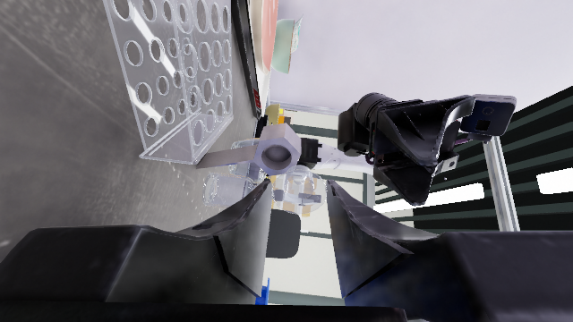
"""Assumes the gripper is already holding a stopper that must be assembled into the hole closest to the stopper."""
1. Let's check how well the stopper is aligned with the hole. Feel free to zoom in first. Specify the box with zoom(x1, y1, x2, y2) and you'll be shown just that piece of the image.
zoom(250, 90, 360, 200)
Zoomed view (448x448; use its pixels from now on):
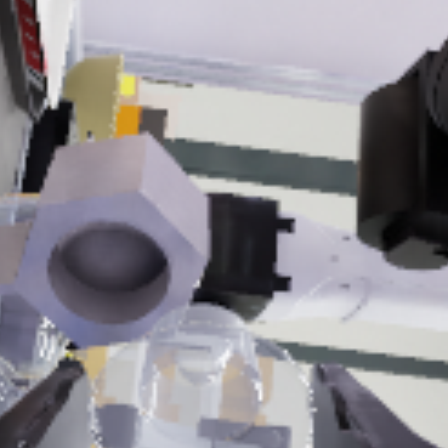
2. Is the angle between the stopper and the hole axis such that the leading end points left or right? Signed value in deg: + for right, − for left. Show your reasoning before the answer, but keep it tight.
Leading end at (200, 346)
20 mm back along its center line: (201, 417)
If it were straight, that would be at (200, 416)
The difference has a component of 1.2 px right
At about 5.86 px/mm, that's 1.2 / 5.86 = 0.2 mm
Its tail end leans asin(0.2 / 20) = 1° that way, so its leading end points left
Final answer: -1
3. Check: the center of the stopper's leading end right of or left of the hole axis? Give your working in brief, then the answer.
Leading end at (200, 346), hole at (108, 274)
Gap along the axis ≈ 32.2 mm
Pushed straight in, it lands at (200, 259)
Its miss has a component of 90.0 px right
Scale that way ≈ 4.47 px/mm
Offset = 90.0 / 4.47 = 20.1 mm
Final answer: Right
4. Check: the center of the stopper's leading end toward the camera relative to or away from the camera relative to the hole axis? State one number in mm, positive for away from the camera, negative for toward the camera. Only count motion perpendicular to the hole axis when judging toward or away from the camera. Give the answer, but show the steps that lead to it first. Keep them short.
Leading end at (200, 346), hole at (108, 274)
Gap along the axis ≈ 32.2 mm
Pushed straight in, it lands at (200, 259)
Its miss has a component of 23.6 px toward the camera
Scale that way ≈ 3.8 px/mm
Offset = 23.6 / 3.8 = 6.2 mm
Final answer: -6.2
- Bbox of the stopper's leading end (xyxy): [147, 303, 253, 387]
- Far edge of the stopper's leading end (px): (194, 386)
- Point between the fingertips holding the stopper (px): (196, 359)
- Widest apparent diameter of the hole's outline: 123 px
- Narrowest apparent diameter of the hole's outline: 103 px
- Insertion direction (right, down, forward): [0.05, -0.54, 0.84]
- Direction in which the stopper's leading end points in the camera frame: [0.04, -0.55, 0.83]
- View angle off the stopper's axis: 37 degrees
